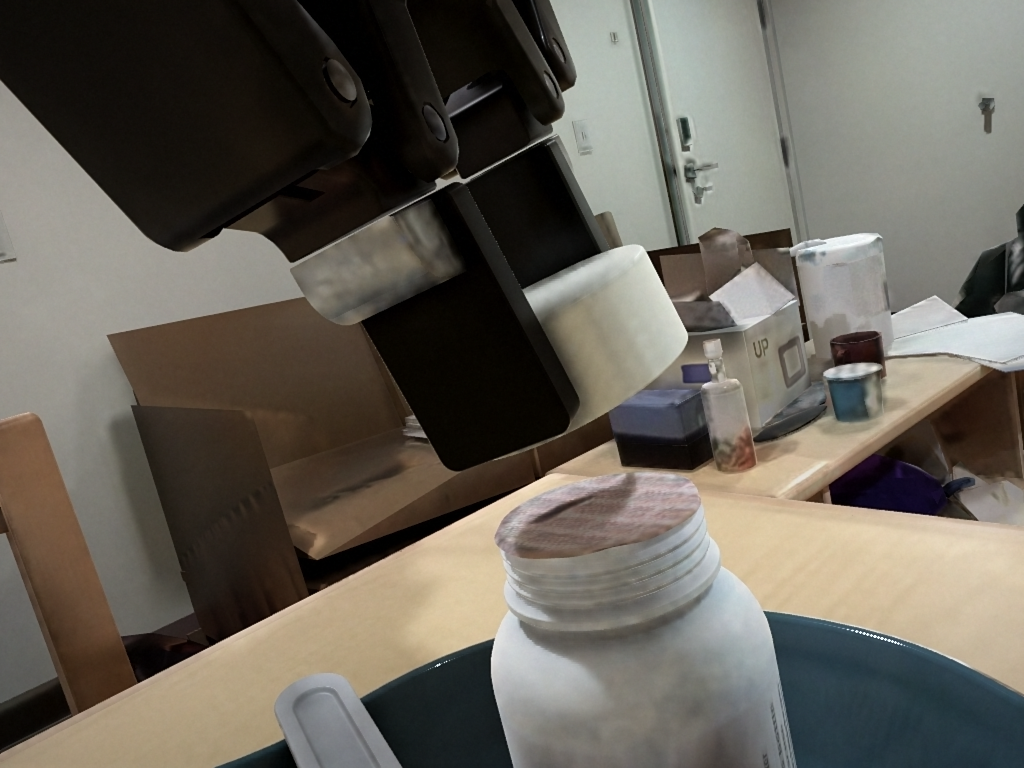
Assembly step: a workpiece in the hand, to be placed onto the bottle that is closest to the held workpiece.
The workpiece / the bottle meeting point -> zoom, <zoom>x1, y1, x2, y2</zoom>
<zoom>360, 270, 840, 750</zoom>
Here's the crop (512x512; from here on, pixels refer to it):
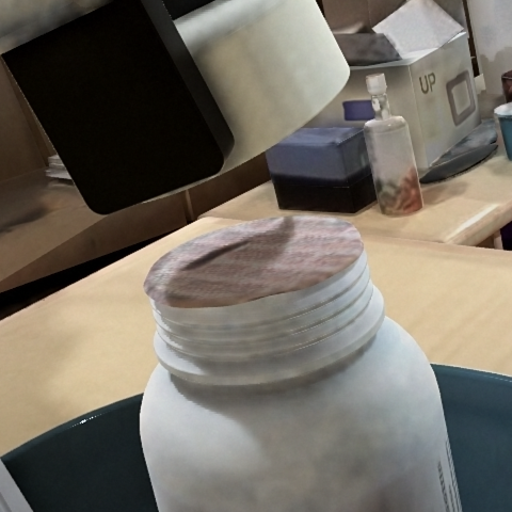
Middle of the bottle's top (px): (253, 255)
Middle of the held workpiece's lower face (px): (223, 130)
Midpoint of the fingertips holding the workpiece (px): (217, 128)
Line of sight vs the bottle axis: 70°
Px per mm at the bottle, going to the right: 6.1
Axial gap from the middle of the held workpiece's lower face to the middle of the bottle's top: 21.6 mm
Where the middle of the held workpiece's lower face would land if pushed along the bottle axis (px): (251, 256)
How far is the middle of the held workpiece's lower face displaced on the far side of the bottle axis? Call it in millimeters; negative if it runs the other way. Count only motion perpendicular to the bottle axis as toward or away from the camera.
-0.1
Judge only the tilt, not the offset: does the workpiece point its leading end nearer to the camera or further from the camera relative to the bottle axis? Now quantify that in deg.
Further, 2°
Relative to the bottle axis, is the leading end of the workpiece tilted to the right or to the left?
Right
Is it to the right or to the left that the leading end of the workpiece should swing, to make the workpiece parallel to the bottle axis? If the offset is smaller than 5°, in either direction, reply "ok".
Left
